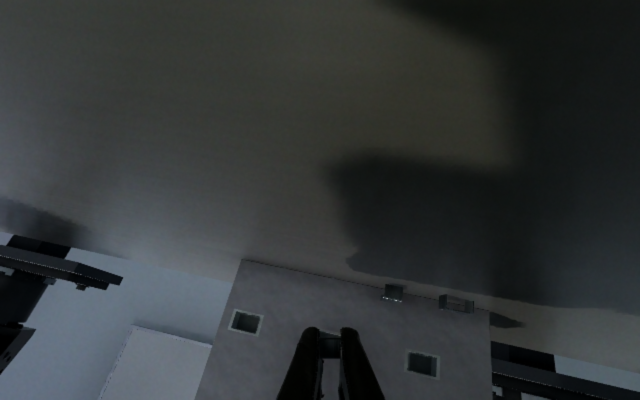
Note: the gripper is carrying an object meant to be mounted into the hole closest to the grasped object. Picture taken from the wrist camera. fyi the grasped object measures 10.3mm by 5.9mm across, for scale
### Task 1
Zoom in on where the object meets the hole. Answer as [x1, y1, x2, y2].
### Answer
[280, 300, 380, 400]
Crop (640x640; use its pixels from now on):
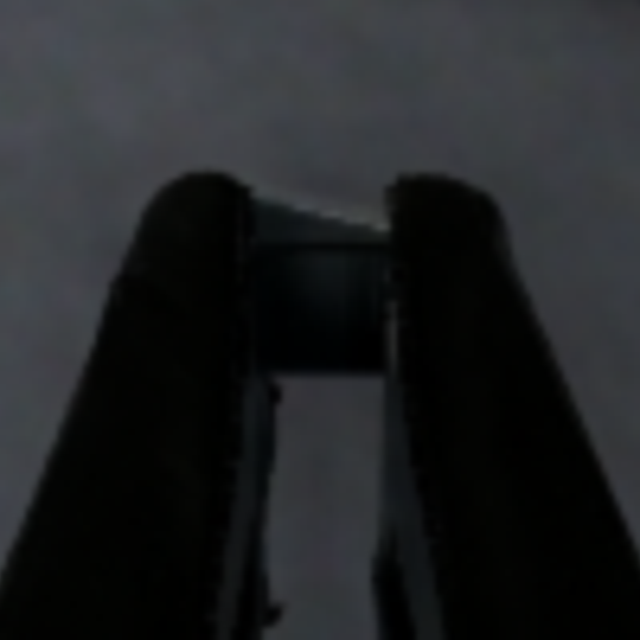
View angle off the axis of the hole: 1°
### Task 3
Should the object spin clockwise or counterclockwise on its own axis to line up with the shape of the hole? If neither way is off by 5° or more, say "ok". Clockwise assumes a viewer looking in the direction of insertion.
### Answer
Clockwise
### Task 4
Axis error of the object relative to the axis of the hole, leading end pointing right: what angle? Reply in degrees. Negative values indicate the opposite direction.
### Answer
-1
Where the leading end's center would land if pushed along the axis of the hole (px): x=320, y=301
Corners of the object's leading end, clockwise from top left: x=222, y=240, x=411, y=240, x=414, y=363, x=221, y=363
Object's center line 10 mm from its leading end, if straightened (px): x=315, y=301
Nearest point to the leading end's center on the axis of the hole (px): x=321, y=264
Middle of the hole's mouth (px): x=324, y=271
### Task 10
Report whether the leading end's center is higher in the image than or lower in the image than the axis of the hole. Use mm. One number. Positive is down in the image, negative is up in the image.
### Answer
1.8
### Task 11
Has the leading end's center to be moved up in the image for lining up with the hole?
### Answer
Yes
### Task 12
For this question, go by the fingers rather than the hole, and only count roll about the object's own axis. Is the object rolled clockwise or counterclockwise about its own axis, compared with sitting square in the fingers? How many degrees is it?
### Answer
Counterclockwise, 1°
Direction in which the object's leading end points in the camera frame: [0.02, 0.38, 0.93]
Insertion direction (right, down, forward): [0.04, 0.45, 0.89]
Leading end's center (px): x=317, y=301
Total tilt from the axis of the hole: 4°
